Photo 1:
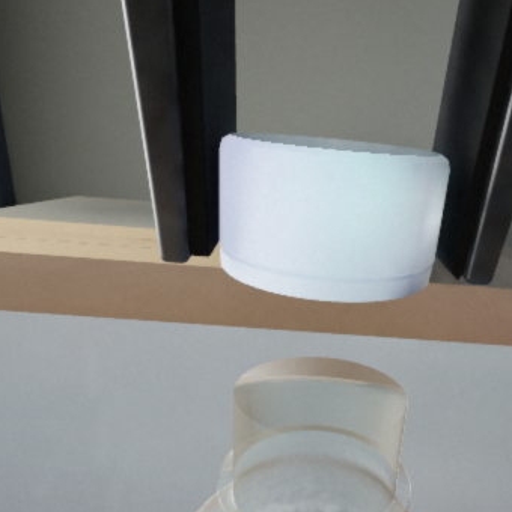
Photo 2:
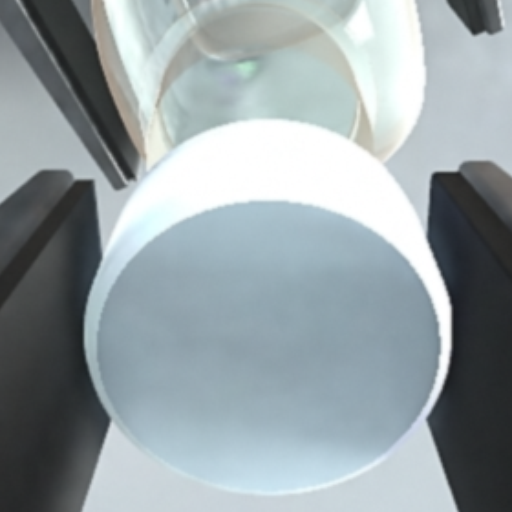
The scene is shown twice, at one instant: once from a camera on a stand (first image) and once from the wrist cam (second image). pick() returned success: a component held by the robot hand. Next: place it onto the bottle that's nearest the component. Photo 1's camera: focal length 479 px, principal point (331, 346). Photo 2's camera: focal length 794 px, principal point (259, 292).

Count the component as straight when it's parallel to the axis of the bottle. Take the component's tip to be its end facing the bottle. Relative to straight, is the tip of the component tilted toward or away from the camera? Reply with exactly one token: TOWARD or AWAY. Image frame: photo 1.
AWAY
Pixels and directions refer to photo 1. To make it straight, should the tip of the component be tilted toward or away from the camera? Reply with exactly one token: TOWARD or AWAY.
TOWARD
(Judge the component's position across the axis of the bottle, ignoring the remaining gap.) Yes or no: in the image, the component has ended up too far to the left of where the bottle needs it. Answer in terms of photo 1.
Yes
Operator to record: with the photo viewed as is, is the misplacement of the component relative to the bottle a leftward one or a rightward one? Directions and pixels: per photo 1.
Leftward
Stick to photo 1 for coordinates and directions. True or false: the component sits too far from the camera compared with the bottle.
True
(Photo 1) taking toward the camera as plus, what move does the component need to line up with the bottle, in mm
+4.7 mm
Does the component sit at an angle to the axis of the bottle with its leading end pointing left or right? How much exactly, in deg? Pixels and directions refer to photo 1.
Left, 1°
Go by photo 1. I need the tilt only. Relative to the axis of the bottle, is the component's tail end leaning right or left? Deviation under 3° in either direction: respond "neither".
neither
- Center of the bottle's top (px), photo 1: (321, 390)
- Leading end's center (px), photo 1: (326, 265)
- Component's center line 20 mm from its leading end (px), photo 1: (336, 146)
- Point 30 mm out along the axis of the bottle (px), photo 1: (332, 230)
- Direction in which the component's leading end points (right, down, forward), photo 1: [-0.09, 0.90, 0.43]
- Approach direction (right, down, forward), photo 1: [-0.07, 0.93, 0.37]
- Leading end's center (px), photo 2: (267, 268)
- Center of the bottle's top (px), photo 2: (260, 159)
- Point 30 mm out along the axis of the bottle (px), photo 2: (263, 263)
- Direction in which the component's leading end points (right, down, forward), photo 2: [0.01, -0.47, 0.88]
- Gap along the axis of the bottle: 23.1 mm
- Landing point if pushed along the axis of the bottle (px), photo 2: (265, 189)
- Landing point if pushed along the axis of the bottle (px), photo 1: (317, 379)
